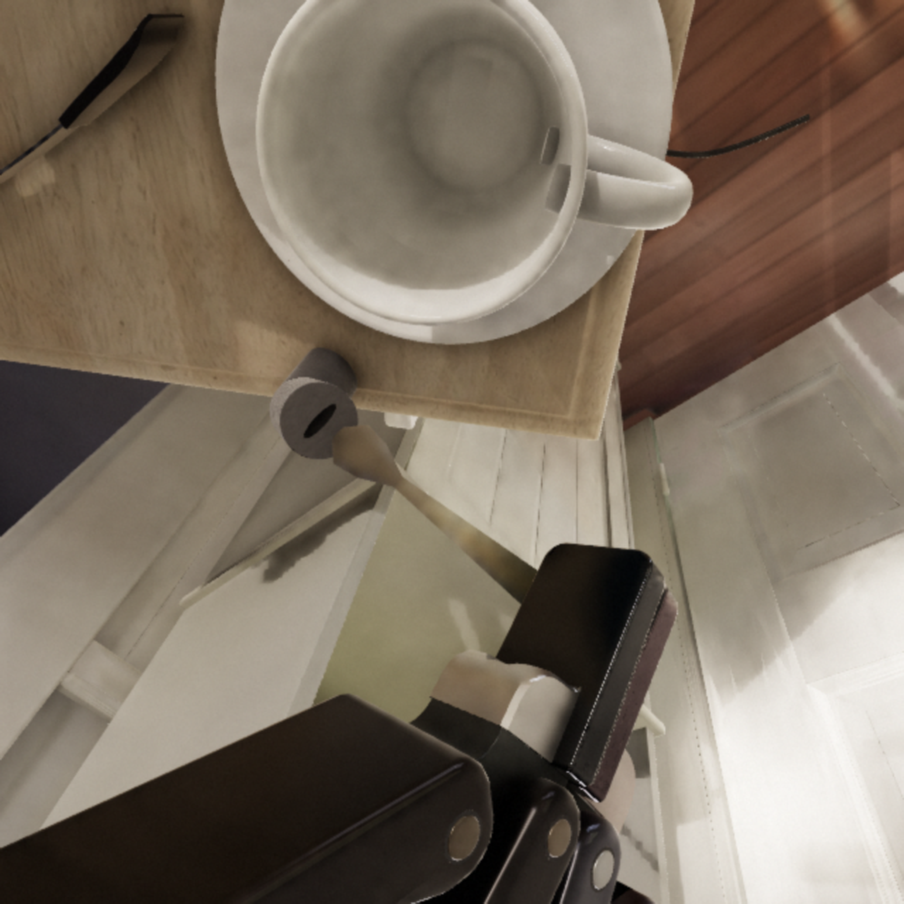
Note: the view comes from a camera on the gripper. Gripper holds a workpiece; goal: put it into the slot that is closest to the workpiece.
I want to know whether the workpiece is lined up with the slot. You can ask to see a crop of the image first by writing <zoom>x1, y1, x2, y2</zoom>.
<zoom>280, 370, 430, 520</zoom>
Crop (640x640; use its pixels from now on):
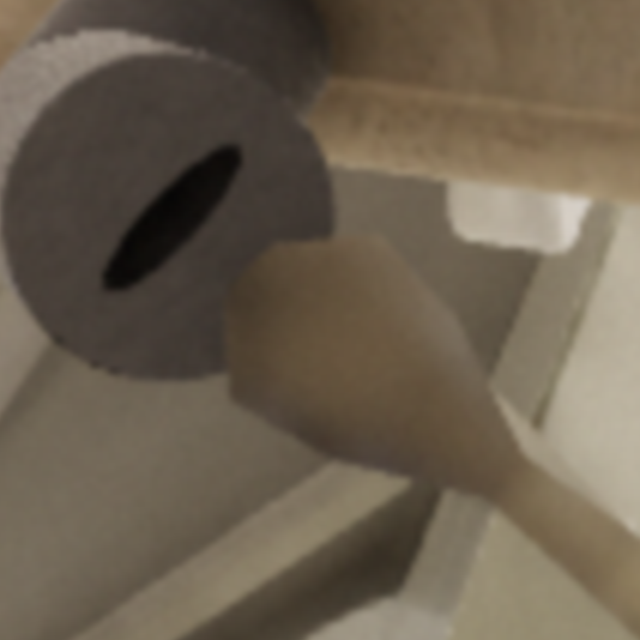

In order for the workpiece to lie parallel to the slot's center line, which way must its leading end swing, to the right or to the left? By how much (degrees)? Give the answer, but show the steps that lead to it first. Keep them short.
Leading end at (252, 274)
50 mm back along its center line: (444, 428)
If it were straight, that would be at (384, 361)
The difference has a component of 61.1 px to the right
At about 13.51 px/mm, that's 61.1 / 13.51 = 4.5 mm
Its rear end leans asin(4.5 / 50) = 5° that way, so its leading end points to the left
Answer: 5° right

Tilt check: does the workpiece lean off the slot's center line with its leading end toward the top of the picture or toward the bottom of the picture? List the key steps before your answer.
Leading end at (252, 274)
50 mm back along its center line: (444, 428)
If it were straight, that would be at (384, 361)
The difference has a component of 72.3 px toward the bottom of the picture
At about 13.59 px/mm, that's 72.3 / 13.59 = 5.3 mm
Its rear end leans asin(5.3 / 50) = 6° that way, so its leading end points toward the top of the picture
Answer: Up

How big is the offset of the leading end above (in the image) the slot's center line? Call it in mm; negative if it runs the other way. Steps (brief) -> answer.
Leading end at (252, 274), slot at (172, 218)
Gap along the axis ≈ 36.1 mm
Pushed straight in, it lands at (184, 230)
Its miss has a component of 11.6 px toward the bottom of the picture
Scale that way ≈ 9.84 px/mm
Offset = 11.6 / 9.84 = 1.2 mm
Answer: -1.2
